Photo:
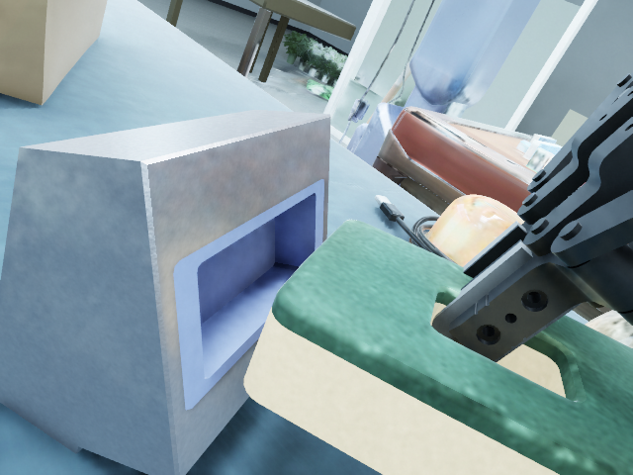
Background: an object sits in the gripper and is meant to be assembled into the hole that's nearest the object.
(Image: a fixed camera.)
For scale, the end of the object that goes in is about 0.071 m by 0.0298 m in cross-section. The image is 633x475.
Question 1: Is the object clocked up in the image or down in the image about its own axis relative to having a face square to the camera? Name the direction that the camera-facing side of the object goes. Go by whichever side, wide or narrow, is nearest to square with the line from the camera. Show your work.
Across its leading end, its midline runs from x=286, y=323 to x=317, y=245
Square to the camera, that would run from x=279, y=329 to x=323, y=242
So it's rolled about 31° down in the image
=> Down
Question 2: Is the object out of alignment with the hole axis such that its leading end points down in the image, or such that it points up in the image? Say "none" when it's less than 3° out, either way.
Up
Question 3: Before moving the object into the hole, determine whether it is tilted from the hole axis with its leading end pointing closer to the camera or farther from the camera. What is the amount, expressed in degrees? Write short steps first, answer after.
If it were straight, the object would be seen about 69° from end-on
It's seen about 81° from end-on
Its tail end leans 81 - 69 = 12° farther from the camera, so its leading end points closer to the camera
=> Closer, 12°
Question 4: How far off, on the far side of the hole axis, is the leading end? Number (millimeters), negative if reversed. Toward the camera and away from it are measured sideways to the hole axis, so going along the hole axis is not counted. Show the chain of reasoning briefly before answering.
Leading end at x=301, y=285, hole at x=270, y=269
Gap along the axis ≈ 10.4 mm
Pushed straight in, it lands at x=270, y=279
Its miss has a component of 2.1 px farther from the camera
Scale that way ≈ 1.35 px/mm
Offset = 2.1 / 1.35 = 1.6 mm
=> +1.6
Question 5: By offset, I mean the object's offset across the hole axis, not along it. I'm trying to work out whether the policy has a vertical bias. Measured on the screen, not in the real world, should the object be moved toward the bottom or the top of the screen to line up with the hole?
Top
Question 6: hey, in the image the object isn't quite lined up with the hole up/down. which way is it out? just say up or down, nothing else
down
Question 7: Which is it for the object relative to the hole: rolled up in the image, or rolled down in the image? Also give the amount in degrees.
Up, 1°
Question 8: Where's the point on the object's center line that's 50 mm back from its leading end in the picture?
x=456, y=364
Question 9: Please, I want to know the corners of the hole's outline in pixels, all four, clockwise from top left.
x=196, y=265, x=316, y=191, x=314, y=272, x=204, y=382
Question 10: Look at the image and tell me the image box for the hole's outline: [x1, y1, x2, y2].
[196, 191, 316, 382]
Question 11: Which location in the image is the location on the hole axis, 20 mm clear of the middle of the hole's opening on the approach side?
x=331, y=281
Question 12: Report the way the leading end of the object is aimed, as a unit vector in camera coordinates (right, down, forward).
[-0.89, -0.43, 0.18]
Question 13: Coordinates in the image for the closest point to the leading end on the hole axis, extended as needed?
x=301, y=275
